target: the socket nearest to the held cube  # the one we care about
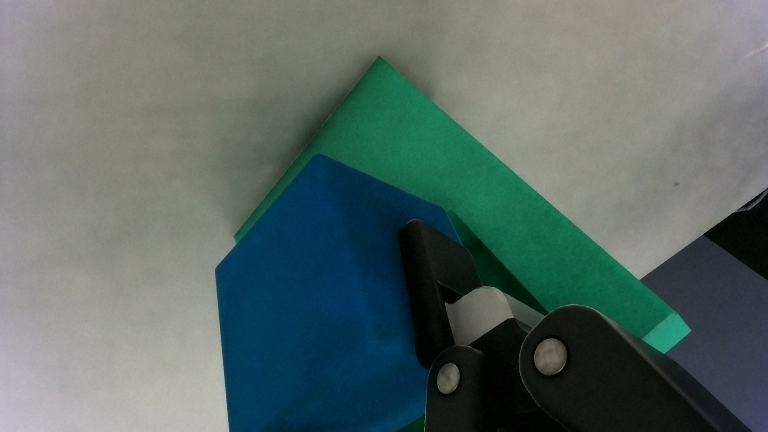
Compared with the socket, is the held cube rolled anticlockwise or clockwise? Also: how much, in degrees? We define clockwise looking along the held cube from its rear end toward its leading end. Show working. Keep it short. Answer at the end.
Across its leading end, its midline runs from (391, 253) to (447, 401)
Matched to the socket, that would run from (381, 264) to (461, 390)
So it's rolled about 12° clockwise
Answer: 12 degrees clockwise
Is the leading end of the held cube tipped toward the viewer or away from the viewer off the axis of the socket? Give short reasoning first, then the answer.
Leading end at (416, 319)
30 mm back along its center line: (339, 306)
If it were straight, that would be at (353, 306)
The difference has a component of 14.4 px away from the viewer
At about 3.02 px/mm, that's 14.4 / 3.02 = 4.8 mm
Its rear end leans asin(4.8 / 30) = 9° that way, so its leading end points toward the viewer
Answer: Toward
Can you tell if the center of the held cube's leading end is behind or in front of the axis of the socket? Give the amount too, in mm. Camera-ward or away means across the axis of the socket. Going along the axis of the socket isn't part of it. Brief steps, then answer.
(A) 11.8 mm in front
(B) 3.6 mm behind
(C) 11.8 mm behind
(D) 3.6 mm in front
Leading end at (416, 319), socket at (441, 323)
Gap along the axis ≈ 8.4 mm
Pushed straight in, it lands at (430, 322)
Its miss has a component of 10.3 px away from the viewer
Scale that way ≈ 2.85 px/mm
Offset = 10.3 / 2.85 = 3.6 mm
Answer: B
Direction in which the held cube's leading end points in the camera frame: [0.70, 0.26, 0.67]
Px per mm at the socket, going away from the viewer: 2.9
